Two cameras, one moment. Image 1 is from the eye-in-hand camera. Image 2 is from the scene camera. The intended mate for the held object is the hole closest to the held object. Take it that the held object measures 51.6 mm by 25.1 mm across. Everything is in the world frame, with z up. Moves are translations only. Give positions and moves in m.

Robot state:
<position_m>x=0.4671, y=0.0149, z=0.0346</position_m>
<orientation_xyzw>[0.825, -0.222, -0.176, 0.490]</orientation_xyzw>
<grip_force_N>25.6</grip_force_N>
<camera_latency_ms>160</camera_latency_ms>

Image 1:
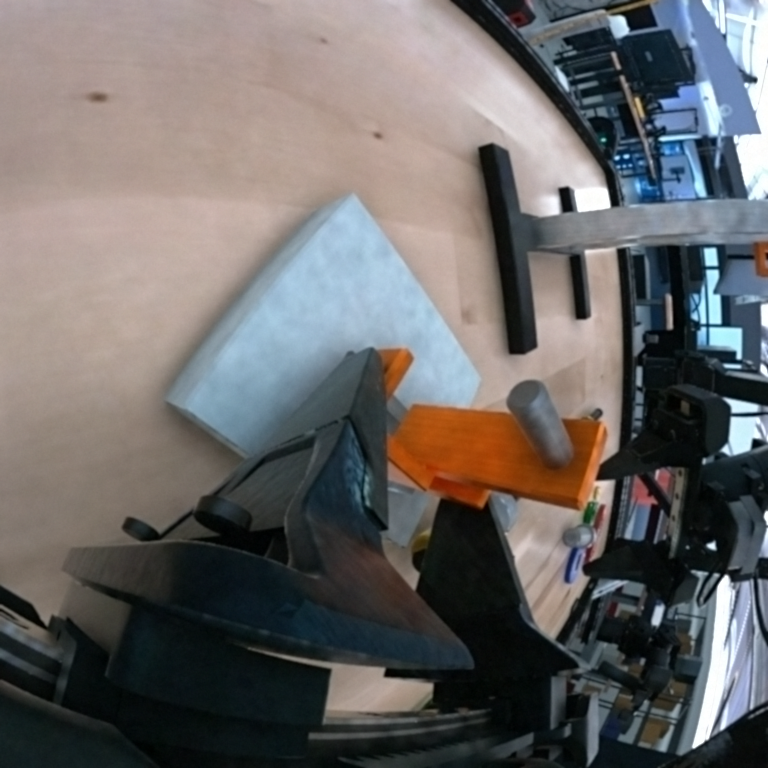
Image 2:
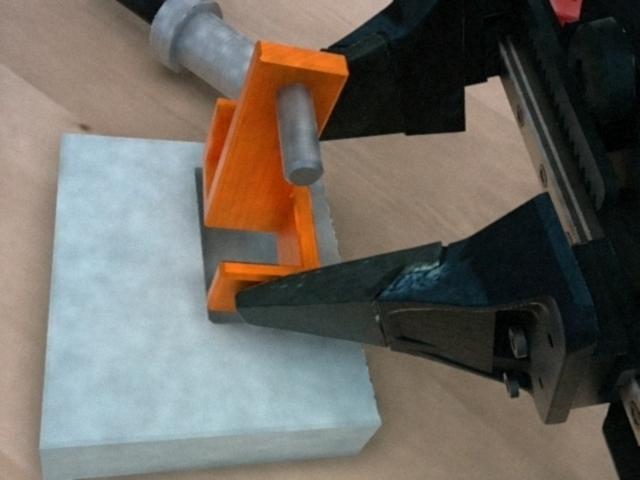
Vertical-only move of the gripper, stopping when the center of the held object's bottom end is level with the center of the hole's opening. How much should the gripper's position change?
x=0.0000, y=0.0000, z=-0.0052

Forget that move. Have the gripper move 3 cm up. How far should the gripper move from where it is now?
x=0.0000, y=0.0000, z=0.0300
